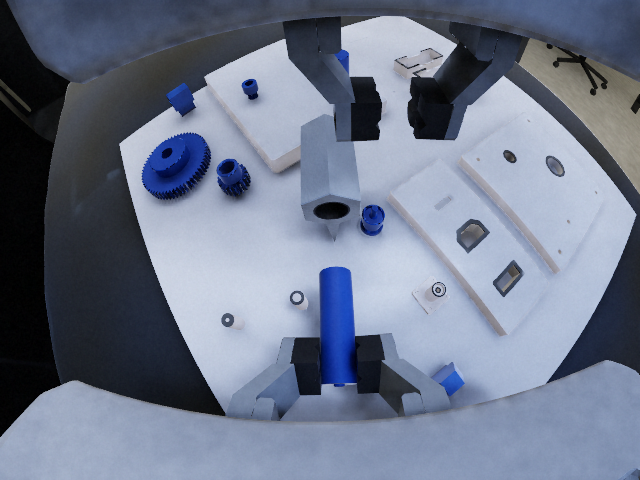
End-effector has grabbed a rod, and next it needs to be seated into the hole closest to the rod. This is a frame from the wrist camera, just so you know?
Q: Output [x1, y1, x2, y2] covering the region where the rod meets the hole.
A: [190, 150, 480, 440]
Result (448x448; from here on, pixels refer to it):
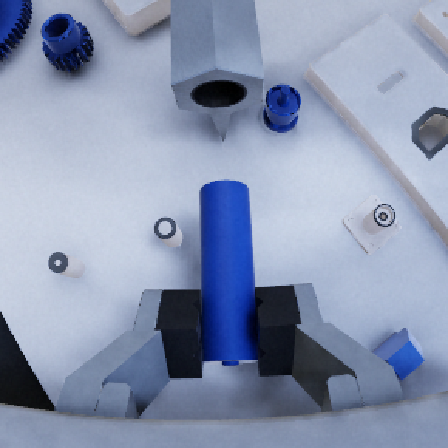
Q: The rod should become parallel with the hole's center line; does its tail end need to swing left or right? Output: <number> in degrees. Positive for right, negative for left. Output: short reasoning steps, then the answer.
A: Leading end at (224, 189)
50 mm back along its center line: (229, 363)
If it were straight, that would be at (232, 362)
The difference has a component of 2.8 px left
At about 3.8 px/mm, that's 2.8 / 3.8 = 0.7 mm
Its tail end leans asin(0.7 / 50) = 1° that way, so its leading end points right
Final answer: 1
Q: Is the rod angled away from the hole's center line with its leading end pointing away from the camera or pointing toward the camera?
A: Away
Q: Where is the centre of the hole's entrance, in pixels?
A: (219, 94)
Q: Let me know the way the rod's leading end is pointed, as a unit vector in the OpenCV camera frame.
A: [-0.01, -0.85, 0.53]
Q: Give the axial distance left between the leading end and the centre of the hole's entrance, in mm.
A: 30.3 mm
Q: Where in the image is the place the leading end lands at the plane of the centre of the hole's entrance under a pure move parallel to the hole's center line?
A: (218, 97)
